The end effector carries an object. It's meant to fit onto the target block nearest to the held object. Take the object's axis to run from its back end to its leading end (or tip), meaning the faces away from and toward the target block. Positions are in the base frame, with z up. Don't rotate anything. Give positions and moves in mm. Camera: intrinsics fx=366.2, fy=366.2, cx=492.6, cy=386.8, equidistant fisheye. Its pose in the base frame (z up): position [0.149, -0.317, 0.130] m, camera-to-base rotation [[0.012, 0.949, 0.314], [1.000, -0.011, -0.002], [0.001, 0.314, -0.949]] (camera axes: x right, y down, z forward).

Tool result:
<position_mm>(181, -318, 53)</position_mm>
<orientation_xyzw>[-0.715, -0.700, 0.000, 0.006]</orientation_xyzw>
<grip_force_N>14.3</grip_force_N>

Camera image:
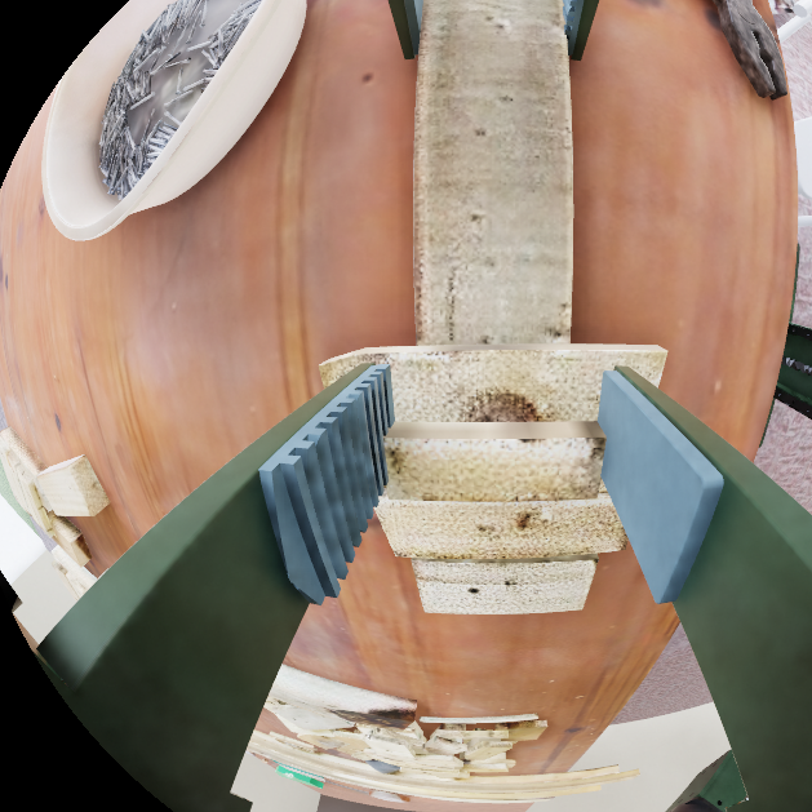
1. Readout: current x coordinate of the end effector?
181
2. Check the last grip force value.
14.3 N
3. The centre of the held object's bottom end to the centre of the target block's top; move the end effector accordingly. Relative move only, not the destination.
(5, 0, -23)
